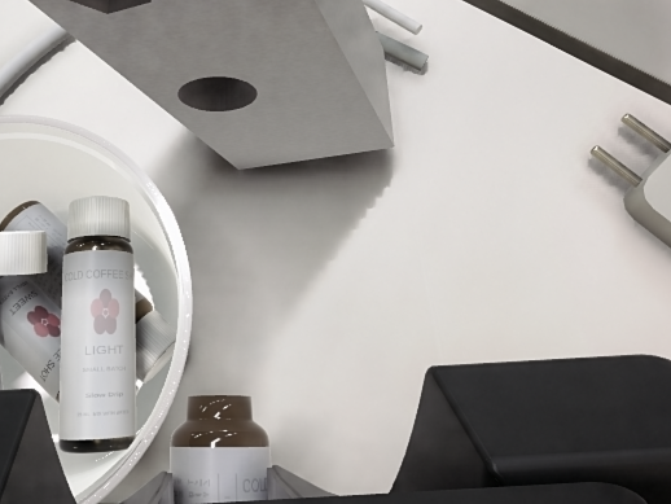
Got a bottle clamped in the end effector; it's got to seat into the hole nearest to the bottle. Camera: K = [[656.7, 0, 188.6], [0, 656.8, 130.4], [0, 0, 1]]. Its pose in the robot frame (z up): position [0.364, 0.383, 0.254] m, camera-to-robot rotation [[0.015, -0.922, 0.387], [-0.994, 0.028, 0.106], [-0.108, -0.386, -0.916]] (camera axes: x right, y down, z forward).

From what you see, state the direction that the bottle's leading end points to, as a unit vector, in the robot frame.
[1.00, 0.02, -0.03]
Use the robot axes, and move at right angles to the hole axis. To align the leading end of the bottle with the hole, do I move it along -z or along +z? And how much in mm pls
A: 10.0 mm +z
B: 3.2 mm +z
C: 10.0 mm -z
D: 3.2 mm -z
C
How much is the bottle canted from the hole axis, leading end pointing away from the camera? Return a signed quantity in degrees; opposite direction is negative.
2
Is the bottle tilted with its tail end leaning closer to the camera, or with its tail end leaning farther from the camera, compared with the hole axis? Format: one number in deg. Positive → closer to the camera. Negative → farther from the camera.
2
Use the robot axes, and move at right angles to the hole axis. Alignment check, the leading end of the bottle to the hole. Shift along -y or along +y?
+y
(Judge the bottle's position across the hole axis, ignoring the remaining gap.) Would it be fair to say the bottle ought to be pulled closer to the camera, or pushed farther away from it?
pushed
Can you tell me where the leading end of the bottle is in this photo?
(219, 396)
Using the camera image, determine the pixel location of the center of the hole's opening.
(217, 95)
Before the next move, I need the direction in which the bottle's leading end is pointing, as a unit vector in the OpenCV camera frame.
[0.00, -0.91, 0.42]
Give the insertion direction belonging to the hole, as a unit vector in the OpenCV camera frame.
[0.02, -0.92, 0.39]
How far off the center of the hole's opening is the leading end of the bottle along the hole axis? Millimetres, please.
87.0 mm
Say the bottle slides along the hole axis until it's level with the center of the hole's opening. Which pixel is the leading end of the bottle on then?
(218, 80)
